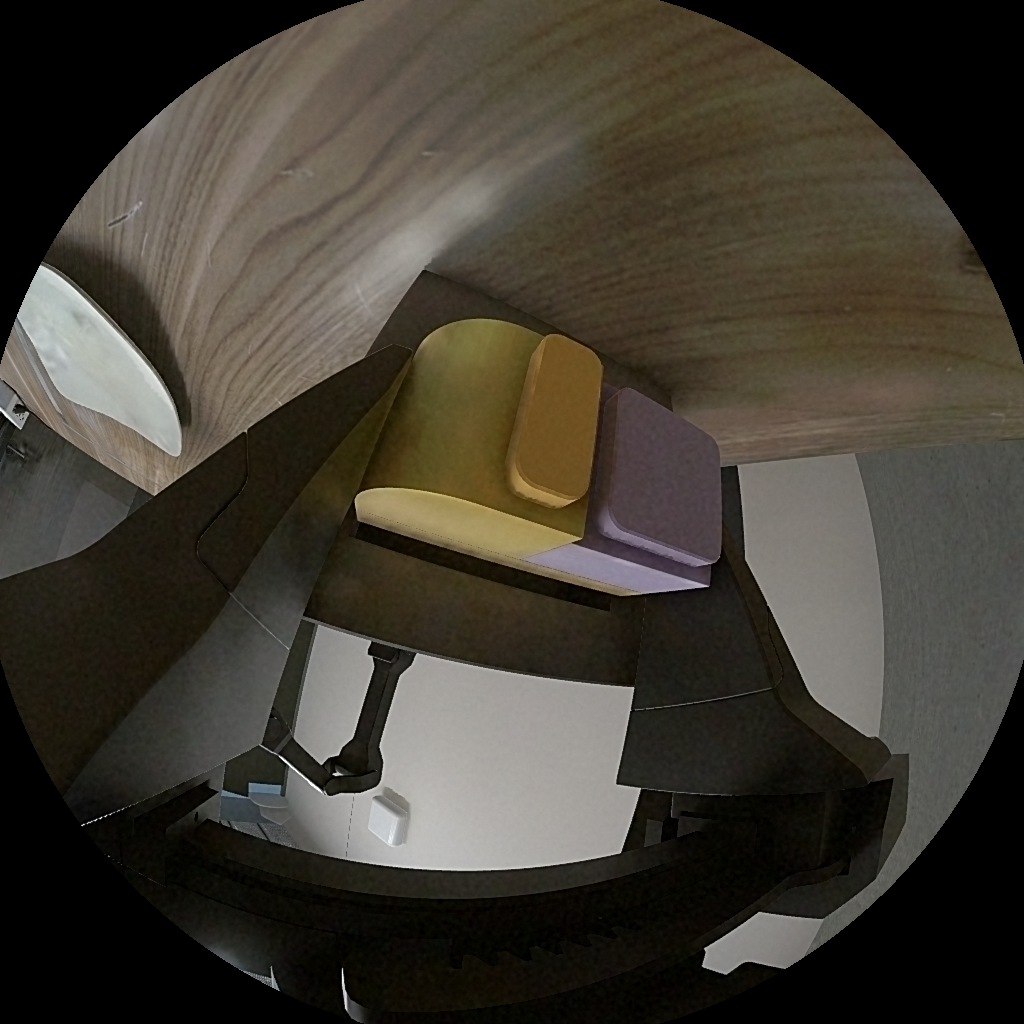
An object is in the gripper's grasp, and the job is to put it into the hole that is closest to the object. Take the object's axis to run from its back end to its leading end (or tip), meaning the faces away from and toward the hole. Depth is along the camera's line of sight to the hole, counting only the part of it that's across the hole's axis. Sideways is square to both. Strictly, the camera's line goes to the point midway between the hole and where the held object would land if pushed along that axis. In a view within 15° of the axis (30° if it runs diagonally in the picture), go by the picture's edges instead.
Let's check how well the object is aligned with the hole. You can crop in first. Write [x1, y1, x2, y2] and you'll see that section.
[160, 180, 660, 680]
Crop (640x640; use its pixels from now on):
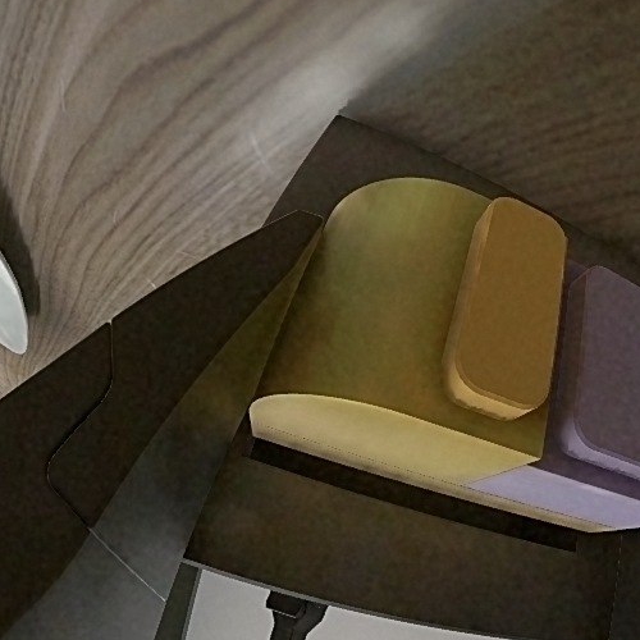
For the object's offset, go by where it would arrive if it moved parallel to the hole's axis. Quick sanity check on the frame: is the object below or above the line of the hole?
Above
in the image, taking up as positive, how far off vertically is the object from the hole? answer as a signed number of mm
+2 mm
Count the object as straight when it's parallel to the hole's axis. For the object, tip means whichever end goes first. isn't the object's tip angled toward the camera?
no
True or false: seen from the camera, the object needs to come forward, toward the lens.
True
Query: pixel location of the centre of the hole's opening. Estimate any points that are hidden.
(445, 427)
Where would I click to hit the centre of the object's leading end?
(457, 406)
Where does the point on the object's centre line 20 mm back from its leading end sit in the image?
(511, 367)
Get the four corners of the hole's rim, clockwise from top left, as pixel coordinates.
(305, 291), (588, 407), (575, 552), (241, 455)
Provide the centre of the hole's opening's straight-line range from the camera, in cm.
8.6 cm
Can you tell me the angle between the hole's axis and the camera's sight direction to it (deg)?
29.6
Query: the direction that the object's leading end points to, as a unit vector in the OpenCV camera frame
[-0.36, 0.24, 0.90]
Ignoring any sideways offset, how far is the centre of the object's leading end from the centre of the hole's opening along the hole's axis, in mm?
4 mm
